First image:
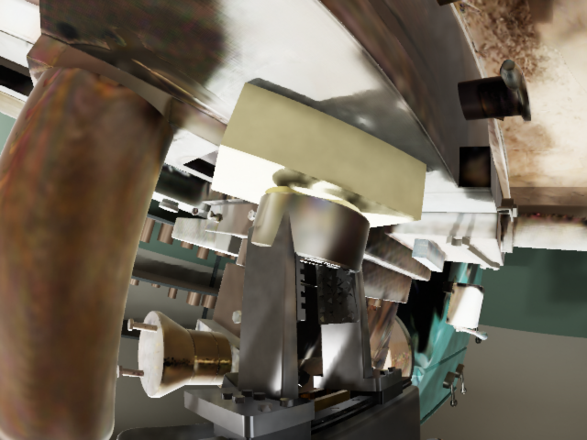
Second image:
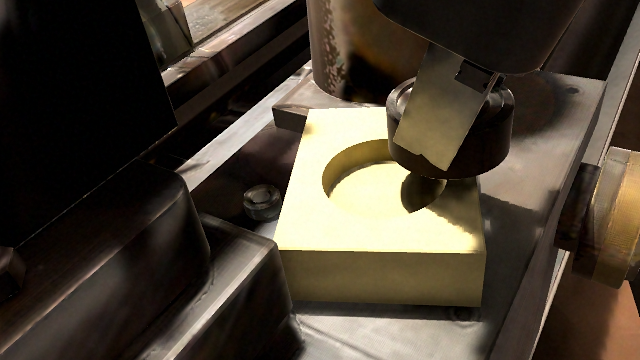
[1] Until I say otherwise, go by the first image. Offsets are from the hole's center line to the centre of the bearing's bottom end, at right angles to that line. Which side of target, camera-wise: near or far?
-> Near.

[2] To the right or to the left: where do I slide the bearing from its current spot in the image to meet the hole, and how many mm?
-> To the left, 2.2 mm

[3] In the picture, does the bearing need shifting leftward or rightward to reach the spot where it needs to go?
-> It needs shifting leftward.

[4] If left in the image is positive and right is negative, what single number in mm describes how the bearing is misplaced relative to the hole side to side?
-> -2.2 mm
